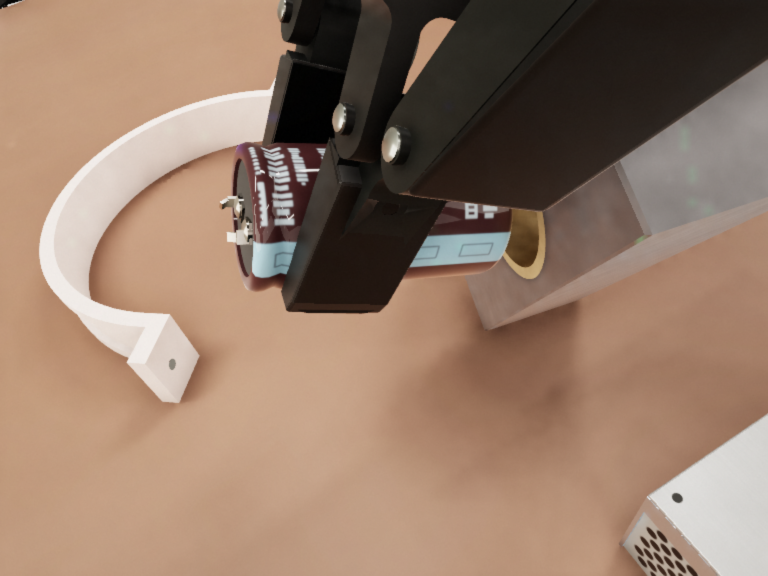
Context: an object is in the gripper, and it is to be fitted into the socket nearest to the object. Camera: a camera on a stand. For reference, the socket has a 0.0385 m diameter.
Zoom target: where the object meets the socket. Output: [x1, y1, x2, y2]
[100, 0, 550, 450]
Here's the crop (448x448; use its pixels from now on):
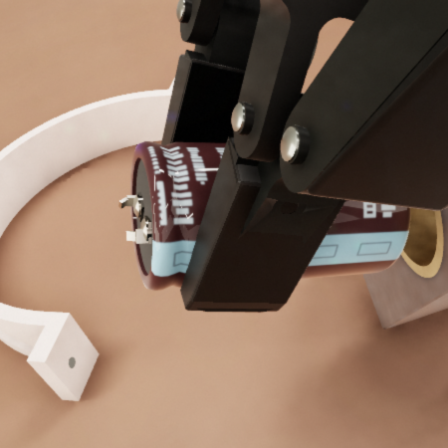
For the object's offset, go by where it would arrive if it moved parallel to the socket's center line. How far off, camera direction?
1 mm too close to the camera.
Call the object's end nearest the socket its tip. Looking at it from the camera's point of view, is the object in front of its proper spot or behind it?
front
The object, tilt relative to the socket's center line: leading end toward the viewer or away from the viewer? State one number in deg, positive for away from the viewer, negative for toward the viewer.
18
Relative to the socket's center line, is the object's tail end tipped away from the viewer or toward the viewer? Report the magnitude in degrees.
18° toward
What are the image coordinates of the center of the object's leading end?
[376, 210]
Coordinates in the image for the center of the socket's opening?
[402, 197]
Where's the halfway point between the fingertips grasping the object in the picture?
[211, 247]
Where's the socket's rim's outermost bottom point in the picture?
[423, 266]
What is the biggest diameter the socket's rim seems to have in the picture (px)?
145
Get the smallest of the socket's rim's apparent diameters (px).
49
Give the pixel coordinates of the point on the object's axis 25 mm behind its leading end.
[289, 213]
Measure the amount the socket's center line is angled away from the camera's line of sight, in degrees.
71
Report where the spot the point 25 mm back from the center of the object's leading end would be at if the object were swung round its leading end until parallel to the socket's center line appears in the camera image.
[286, 239]
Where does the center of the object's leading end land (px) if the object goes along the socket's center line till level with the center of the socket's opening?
[405, 201]
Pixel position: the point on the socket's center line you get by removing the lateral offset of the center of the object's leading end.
[373, 206]
